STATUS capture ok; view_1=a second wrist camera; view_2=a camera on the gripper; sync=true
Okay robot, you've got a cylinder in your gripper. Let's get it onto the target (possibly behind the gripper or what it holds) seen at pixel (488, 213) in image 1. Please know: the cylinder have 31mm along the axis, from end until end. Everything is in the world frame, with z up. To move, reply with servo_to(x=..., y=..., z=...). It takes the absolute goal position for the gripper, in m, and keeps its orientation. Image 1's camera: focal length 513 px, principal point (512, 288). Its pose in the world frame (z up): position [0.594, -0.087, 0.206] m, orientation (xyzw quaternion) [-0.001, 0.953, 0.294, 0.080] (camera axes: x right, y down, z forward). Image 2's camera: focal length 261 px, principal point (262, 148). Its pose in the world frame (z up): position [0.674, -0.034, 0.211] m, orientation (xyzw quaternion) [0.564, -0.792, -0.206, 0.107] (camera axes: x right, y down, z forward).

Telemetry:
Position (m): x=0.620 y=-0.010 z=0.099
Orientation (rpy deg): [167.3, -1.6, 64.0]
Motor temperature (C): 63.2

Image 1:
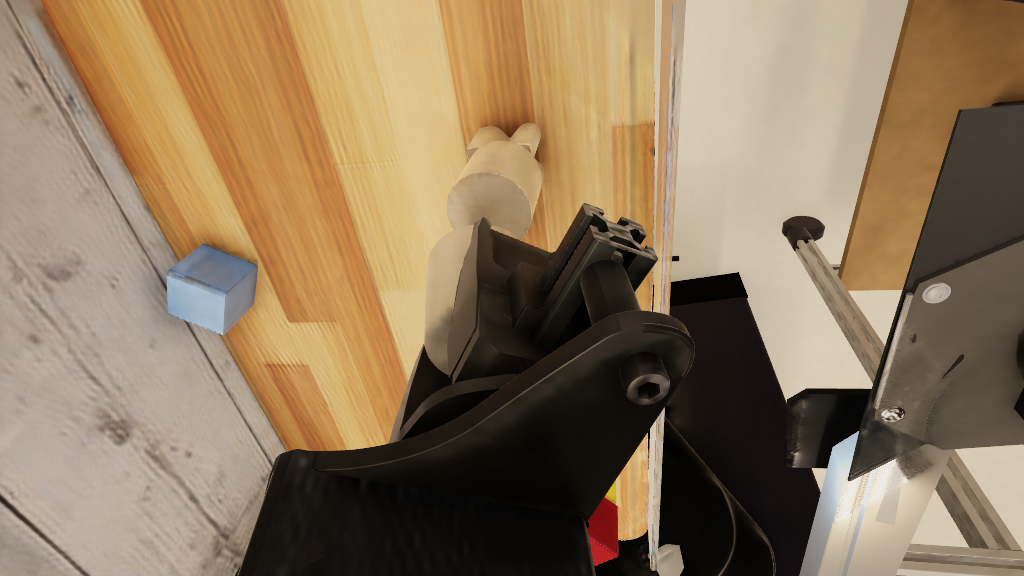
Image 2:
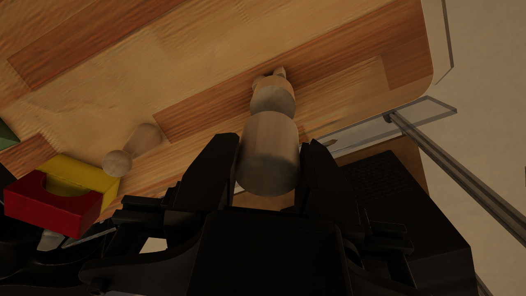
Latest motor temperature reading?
63.2 C
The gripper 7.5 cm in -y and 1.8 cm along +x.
servo_to(x=0.638, y=-0.085, z=0.099)
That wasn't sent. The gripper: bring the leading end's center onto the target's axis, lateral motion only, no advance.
servo_to(x=0.623, y=-0.011, z=0.099)
